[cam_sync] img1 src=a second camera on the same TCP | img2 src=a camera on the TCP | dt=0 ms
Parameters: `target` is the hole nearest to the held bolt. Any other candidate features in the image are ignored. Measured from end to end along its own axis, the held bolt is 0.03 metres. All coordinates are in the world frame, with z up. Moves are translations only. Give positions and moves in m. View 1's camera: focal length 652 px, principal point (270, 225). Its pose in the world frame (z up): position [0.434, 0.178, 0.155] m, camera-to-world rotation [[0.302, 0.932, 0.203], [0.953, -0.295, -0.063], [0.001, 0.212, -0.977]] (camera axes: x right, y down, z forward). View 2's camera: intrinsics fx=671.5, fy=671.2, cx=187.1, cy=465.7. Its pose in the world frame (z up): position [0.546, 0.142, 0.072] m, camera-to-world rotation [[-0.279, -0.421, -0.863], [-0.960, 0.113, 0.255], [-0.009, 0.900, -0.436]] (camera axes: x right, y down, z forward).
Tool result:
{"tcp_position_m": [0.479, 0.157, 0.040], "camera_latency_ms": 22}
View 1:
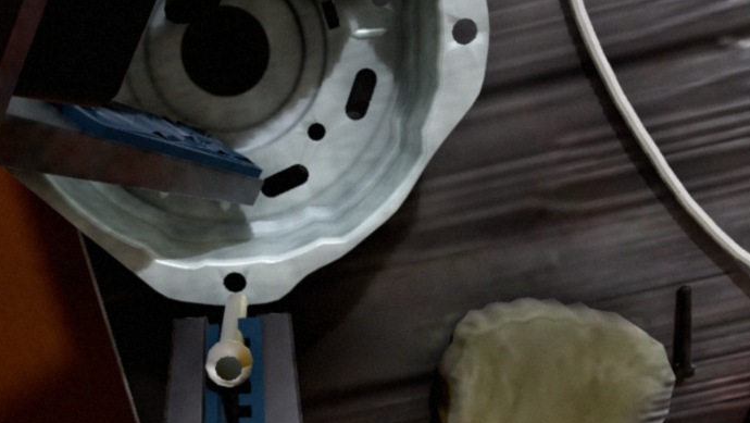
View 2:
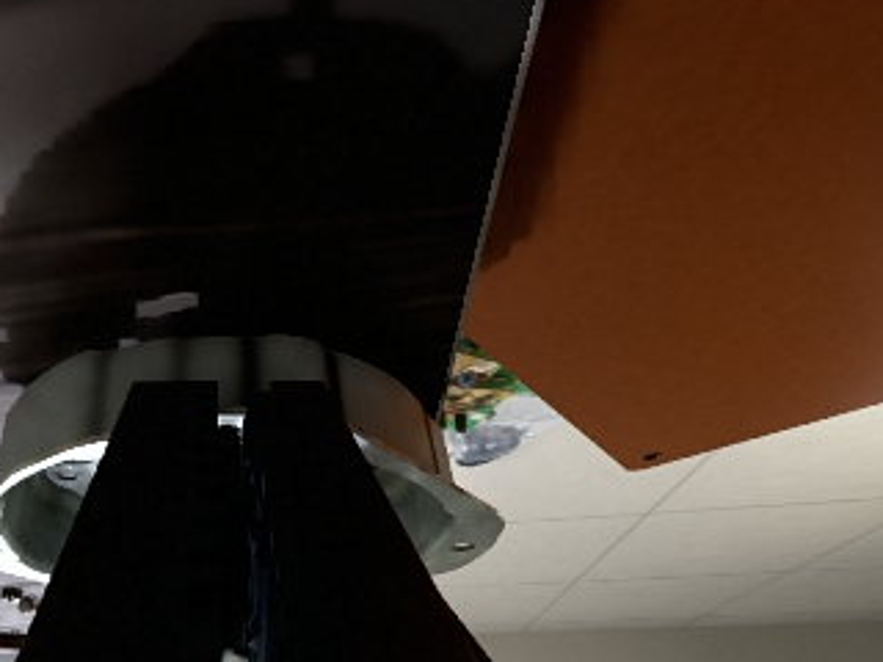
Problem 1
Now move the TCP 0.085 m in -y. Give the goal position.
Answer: [0.479, 0.072, 0.040]
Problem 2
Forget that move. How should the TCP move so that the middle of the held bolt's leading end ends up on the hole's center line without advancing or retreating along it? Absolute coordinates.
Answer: [0.476, 0.157, 0.040]
